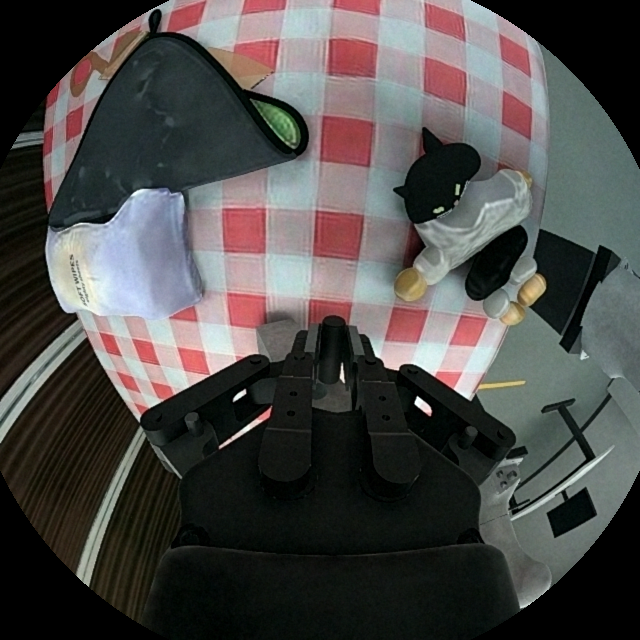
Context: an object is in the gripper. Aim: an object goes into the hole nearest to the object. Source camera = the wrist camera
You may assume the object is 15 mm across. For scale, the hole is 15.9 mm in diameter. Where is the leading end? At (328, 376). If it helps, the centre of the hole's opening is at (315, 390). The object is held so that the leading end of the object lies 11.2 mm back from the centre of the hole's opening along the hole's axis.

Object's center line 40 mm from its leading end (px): (334, 324)
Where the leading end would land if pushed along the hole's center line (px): (327, 388)
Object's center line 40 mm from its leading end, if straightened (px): (333, 325)
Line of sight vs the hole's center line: 42 degrees
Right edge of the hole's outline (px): (327, 391)

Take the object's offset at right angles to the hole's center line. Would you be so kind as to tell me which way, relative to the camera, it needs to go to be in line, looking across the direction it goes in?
Toward the camera
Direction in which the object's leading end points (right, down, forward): [-0.05, 0.86, 0.50]

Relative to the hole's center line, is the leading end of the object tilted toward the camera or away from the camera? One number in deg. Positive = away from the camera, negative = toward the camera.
-1
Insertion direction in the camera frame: [-0.05, 0.85, 0.52]

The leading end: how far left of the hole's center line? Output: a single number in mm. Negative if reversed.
-7.9

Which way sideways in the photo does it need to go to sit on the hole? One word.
left
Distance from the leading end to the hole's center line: 8.5 mm
